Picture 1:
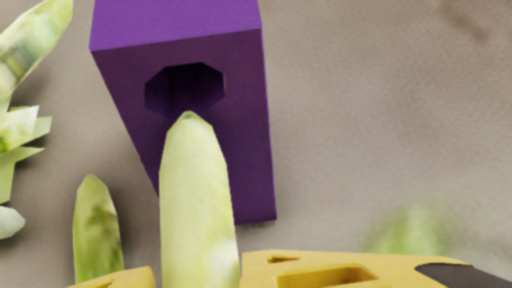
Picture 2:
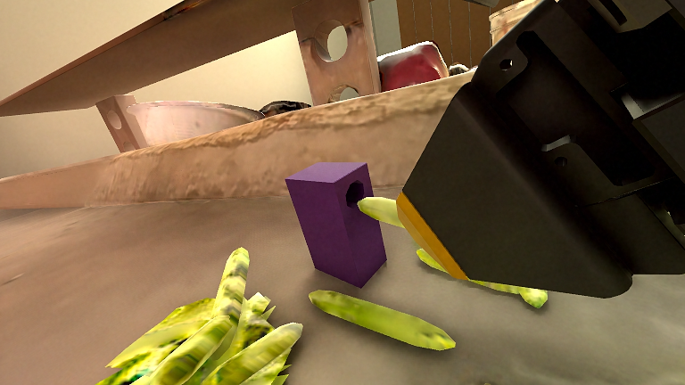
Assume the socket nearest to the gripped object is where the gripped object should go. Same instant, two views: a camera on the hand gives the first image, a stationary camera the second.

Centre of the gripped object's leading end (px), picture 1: [187, 113]
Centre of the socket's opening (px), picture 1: [184, 91]
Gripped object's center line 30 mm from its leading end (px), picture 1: [198, 254]
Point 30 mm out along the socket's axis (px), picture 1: [189, 227]
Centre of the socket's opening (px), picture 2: [355, 194]
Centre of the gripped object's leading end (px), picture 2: [358, 202]
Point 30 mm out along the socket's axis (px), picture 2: [401, 199]
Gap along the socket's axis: 1.0 mm
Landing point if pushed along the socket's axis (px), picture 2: [356, 202]
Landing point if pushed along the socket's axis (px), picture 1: [187, 109]
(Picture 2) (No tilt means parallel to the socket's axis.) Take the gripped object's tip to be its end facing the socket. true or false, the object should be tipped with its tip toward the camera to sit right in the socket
false
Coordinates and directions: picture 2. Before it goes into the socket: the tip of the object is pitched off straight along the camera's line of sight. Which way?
Toward the lens
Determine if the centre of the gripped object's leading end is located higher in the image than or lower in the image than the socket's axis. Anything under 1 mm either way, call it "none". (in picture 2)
Lower
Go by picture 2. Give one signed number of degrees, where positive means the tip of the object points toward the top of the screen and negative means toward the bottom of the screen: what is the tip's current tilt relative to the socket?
5
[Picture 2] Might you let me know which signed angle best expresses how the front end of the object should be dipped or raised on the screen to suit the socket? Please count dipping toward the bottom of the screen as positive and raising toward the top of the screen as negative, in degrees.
+5°
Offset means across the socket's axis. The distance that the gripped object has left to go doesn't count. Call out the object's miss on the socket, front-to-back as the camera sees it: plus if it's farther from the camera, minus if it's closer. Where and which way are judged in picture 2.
+2.5 mm
